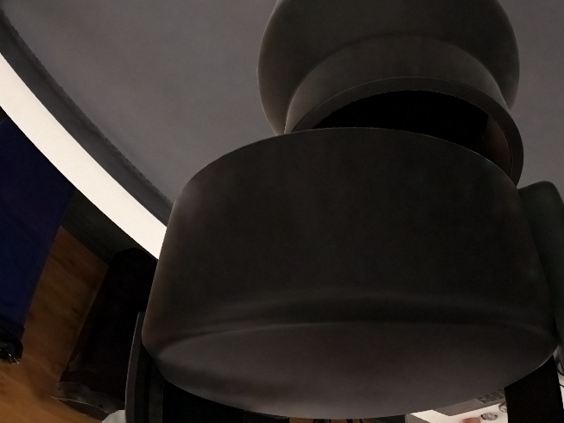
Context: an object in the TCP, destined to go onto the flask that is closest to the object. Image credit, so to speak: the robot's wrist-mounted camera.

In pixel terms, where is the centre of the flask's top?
(403, 183)

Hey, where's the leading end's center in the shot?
(349, 253)

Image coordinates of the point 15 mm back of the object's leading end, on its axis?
(352, 335)

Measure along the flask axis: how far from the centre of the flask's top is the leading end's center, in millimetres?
20.0 mm

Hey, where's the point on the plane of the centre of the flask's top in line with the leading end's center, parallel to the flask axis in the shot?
(348, 172)

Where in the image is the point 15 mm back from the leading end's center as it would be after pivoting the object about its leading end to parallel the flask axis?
(350, 332)

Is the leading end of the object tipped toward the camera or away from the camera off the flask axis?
toward

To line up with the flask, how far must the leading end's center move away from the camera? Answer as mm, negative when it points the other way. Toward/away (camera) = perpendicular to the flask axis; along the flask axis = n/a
+4.4

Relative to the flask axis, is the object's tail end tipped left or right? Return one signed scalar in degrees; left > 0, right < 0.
-1.1

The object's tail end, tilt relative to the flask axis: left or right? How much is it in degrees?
1.1° right
